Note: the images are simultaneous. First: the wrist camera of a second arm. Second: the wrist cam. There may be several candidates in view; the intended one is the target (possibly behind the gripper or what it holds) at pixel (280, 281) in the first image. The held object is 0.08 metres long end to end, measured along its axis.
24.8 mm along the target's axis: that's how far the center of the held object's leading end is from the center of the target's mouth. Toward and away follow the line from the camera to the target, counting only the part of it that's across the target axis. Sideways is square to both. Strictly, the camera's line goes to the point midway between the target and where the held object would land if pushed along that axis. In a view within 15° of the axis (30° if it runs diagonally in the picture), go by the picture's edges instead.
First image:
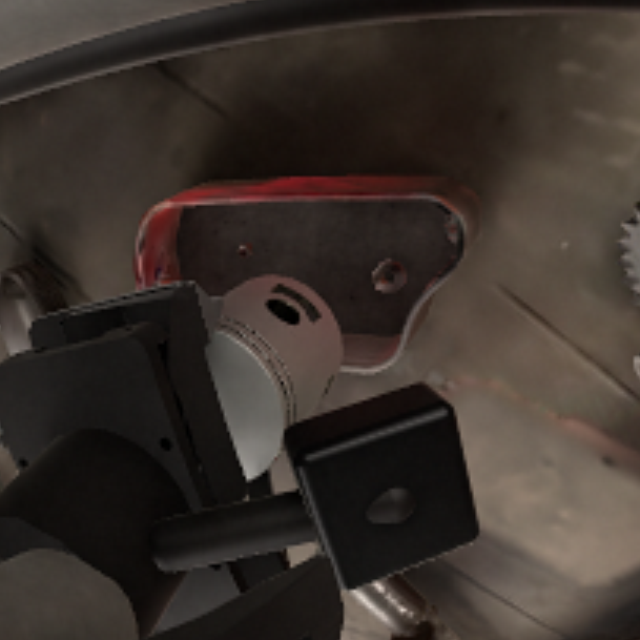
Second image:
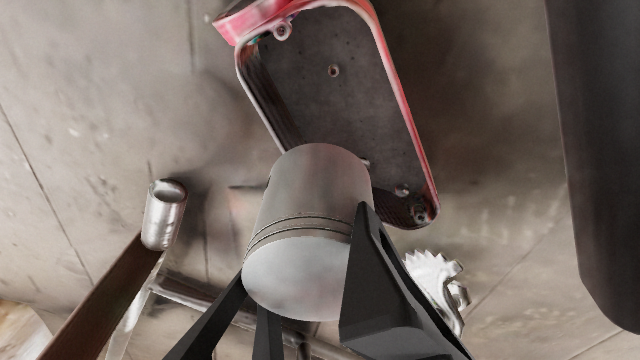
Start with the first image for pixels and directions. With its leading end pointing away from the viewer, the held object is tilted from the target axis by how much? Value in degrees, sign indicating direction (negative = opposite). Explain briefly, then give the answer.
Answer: If it were straight, the held object would be seen about 34° from end-on
It's seen about 31° from end-on
Its back end leans 34 - 31 = 3° toward the viewer, so its leading end points away from the viewer
=> 3
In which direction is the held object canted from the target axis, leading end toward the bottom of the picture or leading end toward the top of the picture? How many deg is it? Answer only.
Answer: down, 2°
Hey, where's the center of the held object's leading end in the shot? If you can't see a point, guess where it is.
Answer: [277, 343]
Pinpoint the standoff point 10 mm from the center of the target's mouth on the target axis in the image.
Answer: [272, 287]
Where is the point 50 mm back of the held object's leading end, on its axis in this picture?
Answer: [232, 385]
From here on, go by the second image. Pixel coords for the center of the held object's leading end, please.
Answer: [319, 186]
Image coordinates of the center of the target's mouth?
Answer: [348, 147]
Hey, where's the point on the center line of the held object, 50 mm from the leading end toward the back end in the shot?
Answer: [315, 246]
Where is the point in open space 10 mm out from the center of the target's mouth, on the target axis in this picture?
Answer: [348, 155]
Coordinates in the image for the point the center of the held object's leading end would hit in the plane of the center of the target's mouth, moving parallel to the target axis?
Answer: [323, 165]
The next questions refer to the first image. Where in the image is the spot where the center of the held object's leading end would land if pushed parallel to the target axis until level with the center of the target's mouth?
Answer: [296, 324]
